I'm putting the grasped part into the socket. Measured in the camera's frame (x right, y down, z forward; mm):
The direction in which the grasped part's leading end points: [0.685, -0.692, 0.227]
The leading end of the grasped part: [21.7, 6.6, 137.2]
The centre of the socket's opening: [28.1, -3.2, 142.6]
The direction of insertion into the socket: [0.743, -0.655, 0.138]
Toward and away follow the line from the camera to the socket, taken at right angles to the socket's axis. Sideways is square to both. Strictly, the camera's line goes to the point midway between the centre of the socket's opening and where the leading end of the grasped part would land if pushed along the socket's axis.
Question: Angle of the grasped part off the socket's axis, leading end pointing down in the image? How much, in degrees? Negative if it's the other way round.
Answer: -4
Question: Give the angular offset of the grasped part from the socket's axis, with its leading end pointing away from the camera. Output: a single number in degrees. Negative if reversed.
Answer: 5
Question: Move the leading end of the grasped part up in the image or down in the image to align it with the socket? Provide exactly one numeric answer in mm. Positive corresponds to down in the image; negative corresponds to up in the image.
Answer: -4
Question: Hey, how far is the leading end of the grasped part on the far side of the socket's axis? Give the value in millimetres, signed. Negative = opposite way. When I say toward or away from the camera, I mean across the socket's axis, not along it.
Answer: -3
